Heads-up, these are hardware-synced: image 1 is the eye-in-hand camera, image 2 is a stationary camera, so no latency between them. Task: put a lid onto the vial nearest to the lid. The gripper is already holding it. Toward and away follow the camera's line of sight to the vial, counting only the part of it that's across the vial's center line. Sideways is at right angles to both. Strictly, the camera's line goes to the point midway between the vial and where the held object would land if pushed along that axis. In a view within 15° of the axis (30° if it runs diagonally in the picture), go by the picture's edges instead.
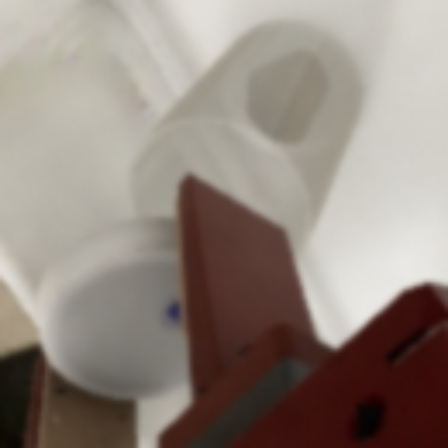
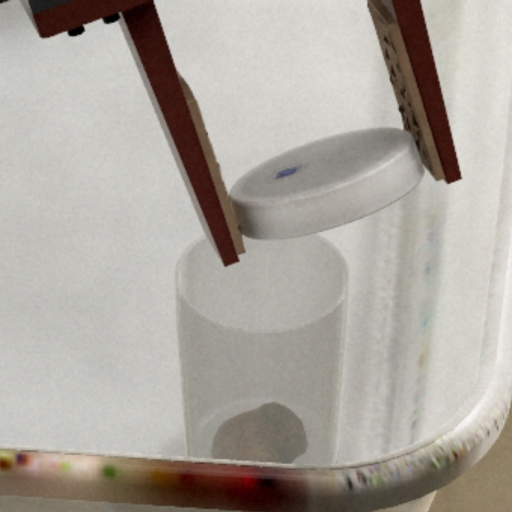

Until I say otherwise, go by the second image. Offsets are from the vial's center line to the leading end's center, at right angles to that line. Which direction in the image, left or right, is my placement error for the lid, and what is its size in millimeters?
Right, 15 mm
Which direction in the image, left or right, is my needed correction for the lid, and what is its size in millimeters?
Left, 15 mm
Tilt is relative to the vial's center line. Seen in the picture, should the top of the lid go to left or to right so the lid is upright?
right
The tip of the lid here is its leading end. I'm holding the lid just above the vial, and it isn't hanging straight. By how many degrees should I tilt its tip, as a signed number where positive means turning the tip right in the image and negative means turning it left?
-18°
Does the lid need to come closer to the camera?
Yes.
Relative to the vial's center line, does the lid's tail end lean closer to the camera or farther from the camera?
Farther
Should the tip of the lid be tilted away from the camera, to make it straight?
Yes
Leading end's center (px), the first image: (144, 299)
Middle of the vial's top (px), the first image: (216, 206)
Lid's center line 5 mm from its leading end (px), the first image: (147, 317)
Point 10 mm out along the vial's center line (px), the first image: (199, 233)
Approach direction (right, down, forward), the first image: [0.40, -0.63, 0.67]
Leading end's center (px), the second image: (331, 200)
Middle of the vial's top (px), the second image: (262, 274)
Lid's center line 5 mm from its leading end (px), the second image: (325, 180)
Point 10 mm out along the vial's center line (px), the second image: (262, 240)
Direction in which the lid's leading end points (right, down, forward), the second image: [0.30, 0.90, 0.30]
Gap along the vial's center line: 17 mm
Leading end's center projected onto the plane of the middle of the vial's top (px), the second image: (330, 260)
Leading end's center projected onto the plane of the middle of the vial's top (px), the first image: (175, 252)
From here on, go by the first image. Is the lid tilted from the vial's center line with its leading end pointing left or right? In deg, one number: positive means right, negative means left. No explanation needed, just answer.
-27
